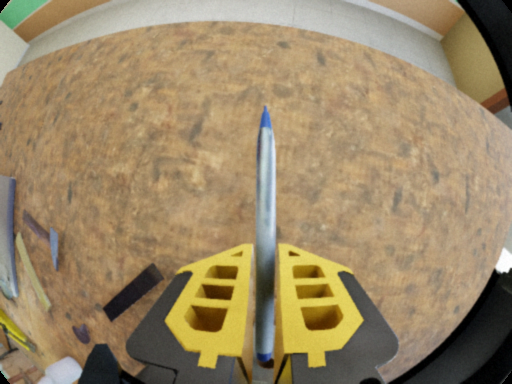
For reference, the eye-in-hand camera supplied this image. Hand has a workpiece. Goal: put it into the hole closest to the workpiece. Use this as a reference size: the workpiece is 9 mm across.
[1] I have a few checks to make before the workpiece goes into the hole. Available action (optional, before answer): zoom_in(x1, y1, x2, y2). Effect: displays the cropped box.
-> zoom_in(210, 284, 310, 384)
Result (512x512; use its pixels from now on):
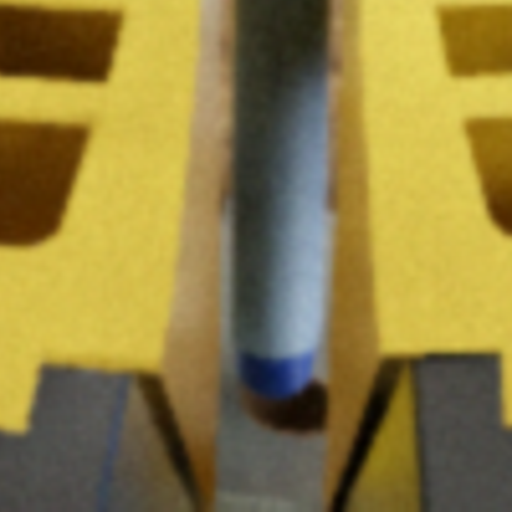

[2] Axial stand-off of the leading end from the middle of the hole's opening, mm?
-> 2.3 mm

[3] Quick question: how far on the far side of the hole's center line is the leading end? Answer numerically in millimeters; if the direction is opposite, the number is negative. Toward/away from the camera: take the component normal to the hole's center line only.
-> 0.4

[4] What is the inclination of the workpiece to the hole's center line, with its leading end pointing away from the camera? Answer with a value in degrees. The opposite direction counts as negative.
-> 2.9

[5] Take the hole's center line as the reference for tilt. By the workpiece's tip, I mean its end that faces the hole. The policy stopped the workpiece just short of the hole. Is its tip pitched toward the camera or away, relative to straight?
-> Its tip is pitched away from the camera.

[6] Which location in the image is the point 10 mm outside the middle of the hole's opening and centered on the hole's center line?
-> [312, 335]

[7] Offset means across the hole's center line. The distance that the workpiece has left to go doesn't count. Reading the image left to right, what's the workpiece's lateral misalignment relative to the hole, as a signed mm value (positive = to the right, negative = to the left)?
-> -2.7 mm

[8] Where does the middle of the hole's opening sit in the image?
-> [294, 403]

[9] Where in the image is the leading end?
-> [274, 381]

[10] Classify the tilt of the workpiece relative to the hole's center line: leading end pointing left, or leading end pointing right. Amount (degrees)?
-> 9.1° right

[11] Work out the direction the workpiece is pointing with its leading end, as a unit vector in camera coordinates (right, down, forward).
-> [0.00, 1.00, -0.07]
